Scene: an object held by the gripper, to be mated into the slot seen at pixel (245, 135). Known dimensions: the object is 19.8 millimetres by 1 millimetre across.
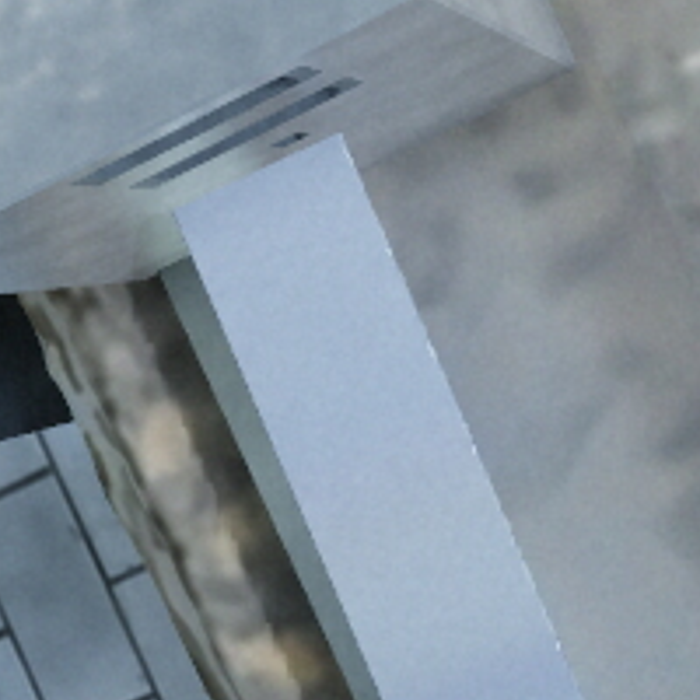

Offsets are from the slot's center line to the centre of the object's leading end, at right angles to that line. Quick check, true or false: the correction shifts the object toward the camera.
False

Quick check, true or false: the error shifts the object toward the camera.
True
